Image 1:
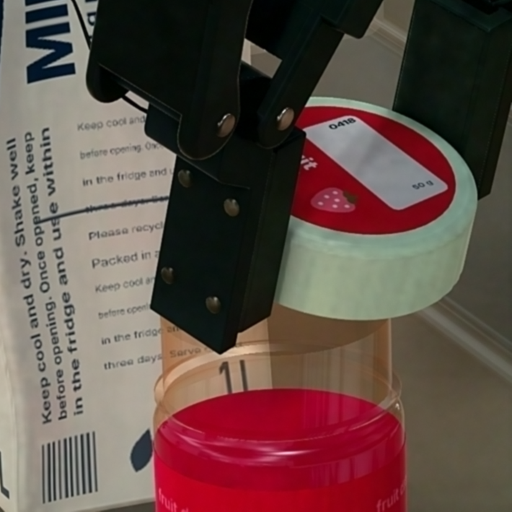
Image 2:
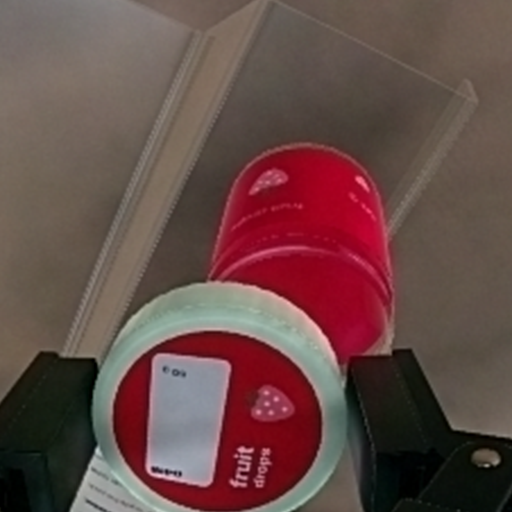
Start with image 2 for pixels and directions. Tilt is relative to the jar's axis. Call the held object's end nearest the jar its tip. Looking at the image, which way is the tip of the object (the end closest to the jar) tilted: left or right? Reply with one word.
left
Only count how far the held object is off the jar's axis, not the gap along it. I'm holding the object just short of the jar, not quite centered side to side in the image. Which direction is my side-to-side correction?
Rightward.
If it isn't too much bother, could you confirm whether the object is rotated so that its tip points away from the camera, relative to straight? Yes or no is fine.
Yes
